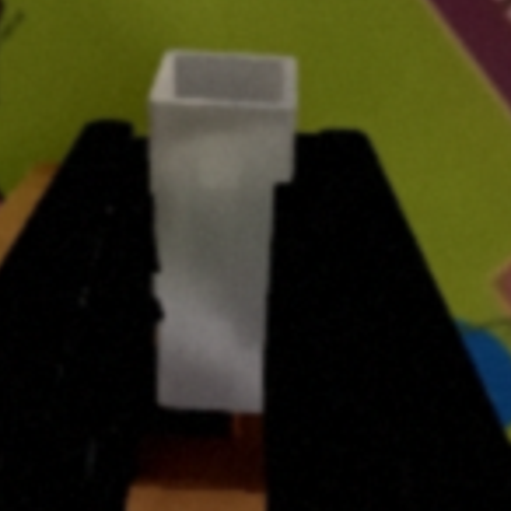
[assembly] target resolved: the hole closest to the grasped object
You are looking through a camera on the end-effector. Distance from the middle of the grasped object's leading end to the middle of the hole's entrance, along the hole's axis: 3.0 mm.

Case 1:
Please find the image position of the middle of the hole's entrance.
(176, 401)
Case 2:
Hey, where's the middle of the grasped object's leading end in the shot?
(216, 371)
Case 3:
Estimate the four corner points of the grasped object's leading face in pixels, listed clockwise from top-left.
(169, 334), (271, 340), (269, 413), (156, 406)
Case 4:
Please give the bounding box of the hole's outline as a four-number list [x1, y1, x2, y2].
[106, 368, 238, 438]
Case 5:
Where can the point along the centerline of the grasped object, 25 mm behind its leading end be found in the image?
(226, 90)
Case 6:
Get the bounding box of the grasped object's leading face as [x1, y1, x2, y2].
[156, 334, 271, 413]
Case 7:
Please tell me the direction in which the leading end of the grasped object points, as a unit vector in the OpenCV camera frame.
[-0.04, 0.90, 0.44]
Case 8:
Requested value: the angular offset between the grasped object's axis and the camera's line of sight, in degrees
49°
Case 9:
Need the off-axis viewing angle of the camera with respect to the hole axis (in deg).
60°
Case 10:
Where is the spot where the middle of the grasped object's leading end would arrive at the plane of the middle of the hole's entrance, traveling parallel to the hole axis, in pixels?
(214, 404)
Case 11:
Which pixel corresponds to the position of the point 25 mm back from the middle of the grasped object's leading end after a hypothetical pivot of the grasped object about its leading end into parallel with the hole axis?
(234, 69)
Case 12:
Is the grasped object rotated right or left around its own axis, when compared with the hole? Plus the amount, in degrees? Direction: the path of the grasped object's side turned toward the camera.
left, 3°
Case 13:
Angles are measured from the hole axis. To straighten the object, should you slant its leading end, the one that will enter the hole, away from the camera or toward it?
toward
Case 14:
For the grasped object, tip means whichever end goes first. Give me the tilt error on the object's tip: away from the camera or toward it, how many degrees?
Away from the camera, 13°
